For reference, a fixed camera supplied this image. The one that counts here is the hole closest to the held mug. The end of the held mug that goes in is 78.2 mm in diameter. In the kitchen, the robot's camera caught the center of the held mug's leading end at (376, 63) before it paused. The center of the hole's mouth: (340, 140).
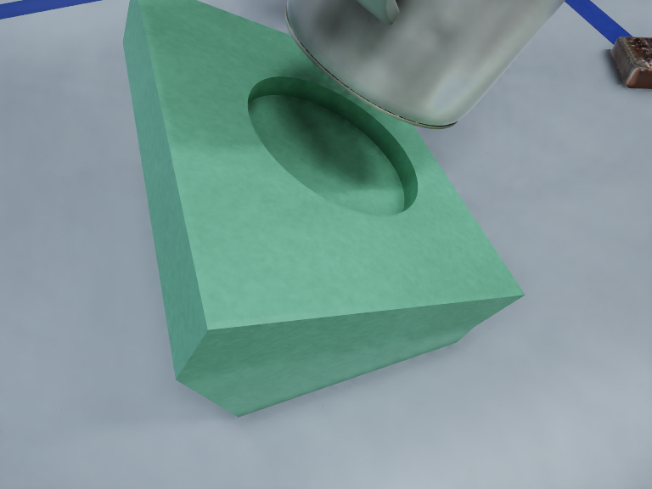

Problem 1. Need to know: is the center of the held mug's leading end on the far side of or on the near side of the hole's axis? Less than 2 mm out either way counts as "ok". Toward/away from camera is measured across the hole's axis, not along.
far side

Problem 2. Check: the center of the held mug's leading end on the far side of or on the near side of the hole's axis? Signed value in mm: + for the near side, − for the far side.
-3

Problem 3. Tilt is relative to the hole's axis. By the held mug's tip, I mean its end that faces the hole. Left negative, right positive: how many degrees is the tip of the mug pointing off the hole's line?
2°

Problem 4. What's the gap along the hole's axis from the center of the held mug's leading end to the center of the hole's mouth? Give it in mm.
34 mm

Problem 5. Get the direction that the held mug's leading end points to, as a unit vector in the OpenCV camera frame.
[-0.45, 0.60, 0.66]

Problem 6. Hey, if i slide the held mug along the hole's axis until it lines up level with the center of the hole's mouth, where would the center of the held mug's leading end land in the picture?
(332, 131)

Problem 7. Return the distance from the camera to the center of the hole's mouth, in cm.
17.8 cm

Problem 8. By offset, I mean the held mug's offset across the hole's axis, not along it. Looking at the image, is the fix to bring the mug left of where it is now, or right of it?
The fix is to bring it right.

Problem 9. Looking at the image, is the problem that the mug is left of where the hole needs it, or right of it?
It's left of it.

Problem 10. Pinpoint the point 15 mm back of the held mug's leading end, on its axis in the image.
(399, 25)
